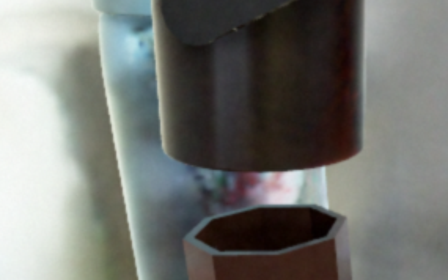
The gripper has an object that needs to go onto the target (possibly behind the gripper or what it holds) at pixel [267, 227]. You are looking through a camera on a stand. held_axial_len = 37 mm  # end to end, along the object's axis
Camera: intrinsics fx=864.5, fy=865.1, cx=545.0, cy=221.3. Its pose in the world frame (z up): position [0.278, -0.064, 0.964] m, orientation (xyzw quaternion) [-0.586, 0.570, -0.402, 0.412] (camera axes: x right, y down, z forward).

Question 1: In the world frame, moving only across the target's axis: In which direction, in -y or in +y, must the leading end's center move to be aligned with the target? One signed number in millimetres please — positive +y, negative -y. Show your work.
Move right ≈ -1.3 mm, along [0.34, -0.94, 0.00]
Move away from the camera ≈ -2.1 mm, along [0.94, 0.34, 0.00]
y: -1.3 × -0.94 + -2.1 × 0.34 = 0.5 mm
=> 0.5
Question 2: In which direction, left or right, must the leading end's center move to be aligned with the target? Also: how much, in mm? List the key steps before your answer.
Leading end at [267, 145], target at [267, 227]
Gap along the axis ≈ 12.3 mm
Pushed straight on, it lands at [275, 222]
Its miss has a component of 8.9 px right
Scale that way ≈ 6.78 px/mm
Offset = 8.9 / 6.78 = 1.3 mm
=> 1.3 mm left
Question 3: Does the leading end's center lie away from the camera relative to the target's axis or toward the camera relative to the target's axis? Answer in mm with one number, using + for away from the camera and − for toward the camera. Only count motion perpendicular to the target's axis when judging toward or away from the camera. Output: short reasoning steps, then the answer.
Leading end at [267, 145], target at [267, 227]
Gap along the axis ≈ 12.3 mm
Pushed straight on, it lands at [275, 222]
Its miss has a component of 4.5 px away from the camera
Scale that way ≈ 2.1 px/mm
Offset = 4.5 / 2.1 = 2.1 mm
=> 2.1
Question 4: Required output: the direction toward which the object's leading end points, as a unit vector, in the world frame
[0.00, 0.06, -1.00]
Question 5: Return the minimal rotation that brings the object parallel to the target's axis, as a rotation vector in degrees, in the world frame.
[-4, 0, 0]
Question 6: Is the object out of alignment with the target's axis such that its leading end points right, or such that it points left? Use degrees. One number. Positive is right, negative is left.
-3
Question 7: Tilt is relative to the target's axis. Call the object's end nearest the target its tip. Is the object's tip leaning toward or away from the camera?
It's leaning away from the camera.
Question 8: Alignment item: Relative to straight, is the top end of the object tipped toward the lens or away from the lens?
The top end is tipped 2° toward the lens.
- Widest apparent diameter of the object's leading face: 201 px
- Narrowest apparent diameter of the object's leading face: 52 px
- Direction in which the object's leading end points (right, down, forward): [-0.06, 0.94, 0.34]
